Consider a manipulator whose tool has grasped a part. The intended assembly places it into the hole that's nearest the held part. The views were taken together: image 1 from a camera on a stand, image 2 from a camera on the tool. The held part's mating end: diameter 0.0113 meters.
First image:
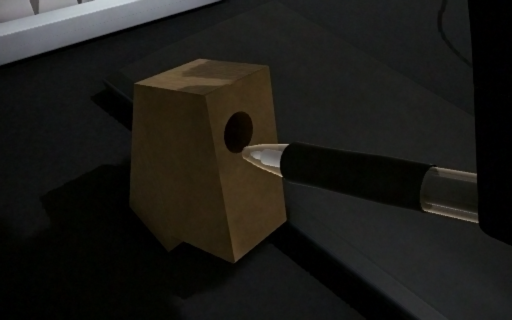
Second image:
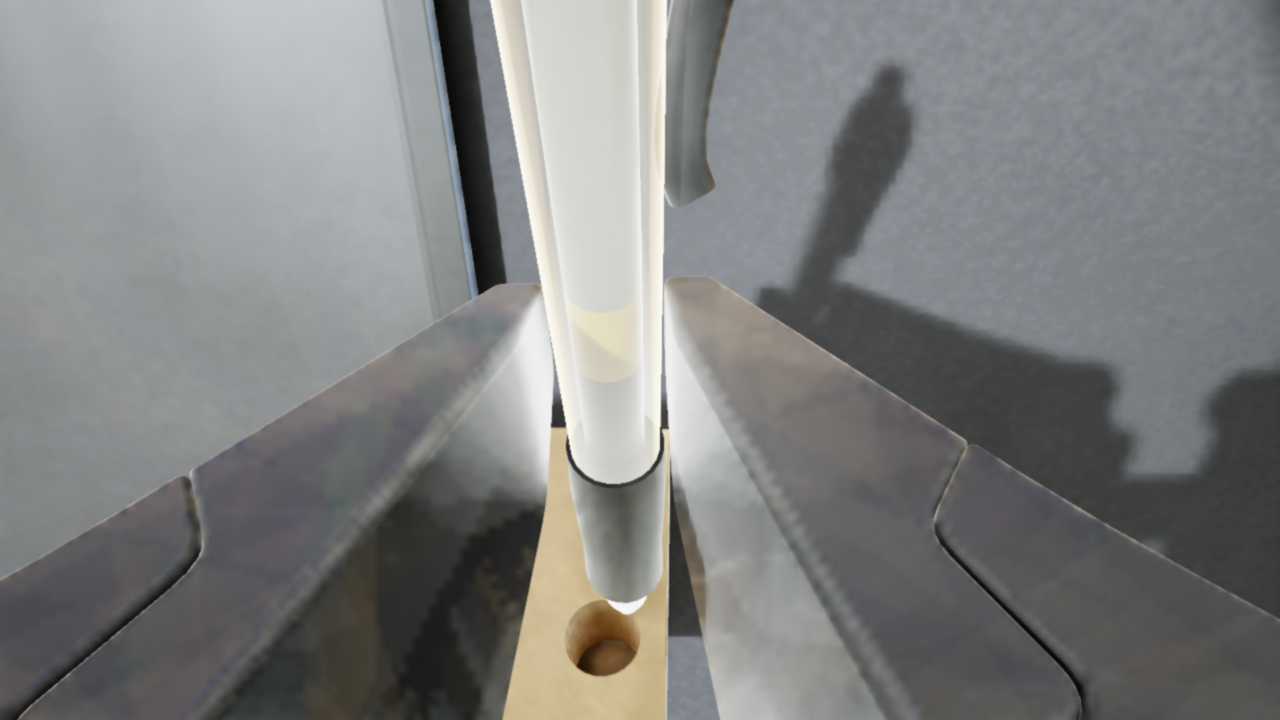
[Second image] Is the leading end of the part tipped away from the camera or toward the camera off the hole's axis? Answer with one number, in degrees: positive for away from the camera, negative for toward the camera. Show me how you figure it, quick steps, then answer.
Leading end at (627, 603)
50 mm back along its center line: (615, 464)
If it were straight, that would be at (609, 442)
The difference has a component of 22.8 px toward the camera
At about 7.43 px/mm, that's 22.8 / 7.43 = 3.1 mm
Its rear end leans asin(3.1 / 50) = 4° that way, so its leading end points away from the camera
Answer: 4
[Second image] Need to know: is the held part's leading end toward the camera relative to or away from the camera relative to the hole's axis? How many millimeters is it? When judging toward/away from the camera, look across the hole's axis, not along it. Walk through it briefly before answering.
The second image: leading end at (627, 603), hole at (602, 636)
The first image: leading end at (246, 152), hole at (238, 132)
Let g be the gap along the axis, d the offset away from the second image's camera, and s the offset to the right in the second image
s ≈ 5.0 mm
In the second image it looks 4.3 mm out along the axis: 0.33 g + 0.94 d - 0.05 s = 4.3
In the first image it looks 3.3 mm out along the axis: 0.75 g + 0.44 d - 0.49 s = 3.3
Solving: g = 6.1 mm, d = 2.7 mm
Answer: 2.7 mm away
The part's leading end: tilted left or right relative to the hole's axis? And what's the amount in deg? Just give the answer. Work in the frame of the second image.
0°
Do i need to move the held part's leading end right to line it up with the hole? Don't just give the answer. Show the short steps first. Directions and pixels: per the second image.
Leading end at (627, 603), hole at (602, 636)
Gap along the axis ≈ 6.0 mm
Pushed straight in, it lands at (628, 616)
Its miss has a component of 29.3 px right
Scale that way ≈ 5.88 px/mm
Offset = 29.3 / 5.88 = 5.0 mm
Answer: no
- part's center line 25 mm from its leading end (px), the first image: (316, 166)
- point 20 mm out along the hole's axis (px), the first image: (292, 144)
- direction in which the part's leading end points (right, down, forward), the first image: [-0.74, -0.15, 0.66]
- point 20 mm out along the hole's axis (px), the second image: (593, 591)
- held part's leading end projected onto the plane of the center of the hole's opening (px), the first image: (231, 148)
